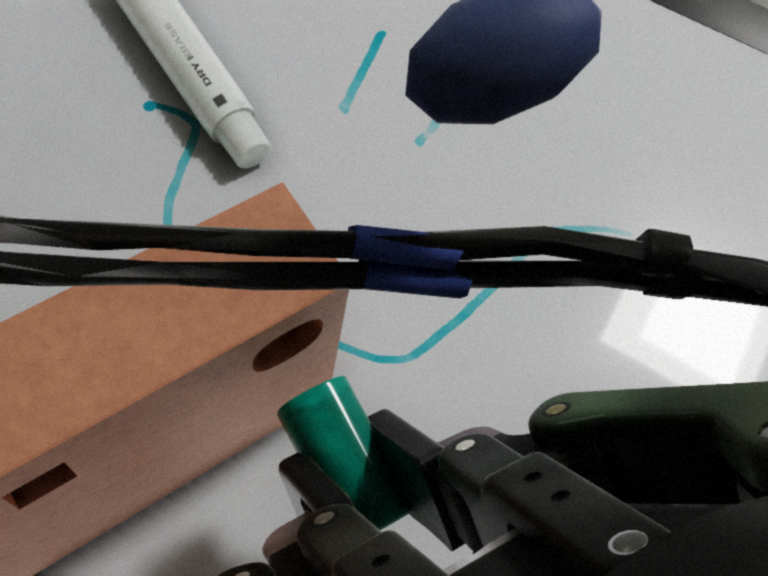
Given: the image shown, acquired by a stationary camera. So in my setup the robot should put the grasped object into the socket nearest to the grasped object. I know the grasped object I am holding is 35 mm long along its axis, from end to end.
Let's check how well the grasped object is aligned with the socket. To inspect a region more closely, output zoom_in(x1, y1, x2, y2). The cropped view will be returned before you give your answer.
zoom_in(200, 246, 530, 576)
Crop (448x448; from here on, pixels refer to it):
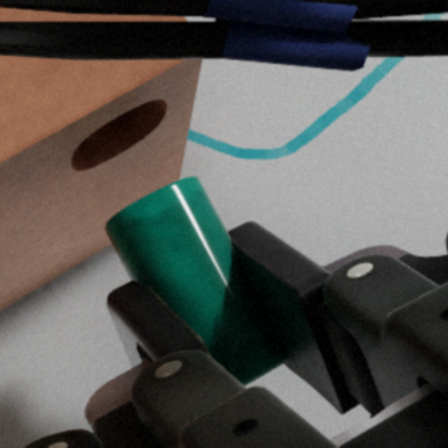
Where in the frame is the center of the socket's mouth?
[119, 135]
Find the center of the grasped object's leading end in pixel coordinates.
[151, 202]
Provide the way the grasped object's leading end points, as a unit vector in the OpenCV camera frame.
[-0.48, -0.85, 0.22]
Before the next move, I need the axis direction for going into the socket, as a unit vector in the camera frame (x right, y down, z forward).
[-0.55, -0.78, 0.29]
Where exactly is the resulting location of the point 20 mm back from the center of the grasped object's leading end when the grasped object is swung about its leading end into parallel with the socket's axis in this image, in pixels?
[213, 298]
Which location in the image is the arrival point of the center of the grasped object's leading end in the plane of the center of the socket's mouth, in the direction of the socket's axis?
[117, 150]
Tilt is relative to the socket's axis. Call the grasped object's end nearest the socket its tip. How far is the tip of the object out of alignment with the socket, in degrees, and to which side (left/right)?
5 degrees, right
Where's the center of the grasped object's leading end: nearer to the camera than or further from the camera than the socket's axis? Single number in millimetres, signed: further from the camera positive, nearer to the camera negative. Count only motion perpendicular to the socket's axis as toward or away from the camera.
7
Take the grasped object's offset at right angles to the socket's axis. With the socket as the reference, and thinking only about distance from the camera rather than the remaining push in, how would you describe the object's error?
Further from the camera than the target
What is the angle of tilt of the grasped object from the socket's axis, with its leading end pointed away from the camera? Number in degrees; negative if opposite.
-4
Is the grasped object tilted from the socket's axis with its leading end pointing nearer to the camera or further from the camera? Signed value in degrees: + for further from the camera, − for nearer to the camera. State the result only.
-4
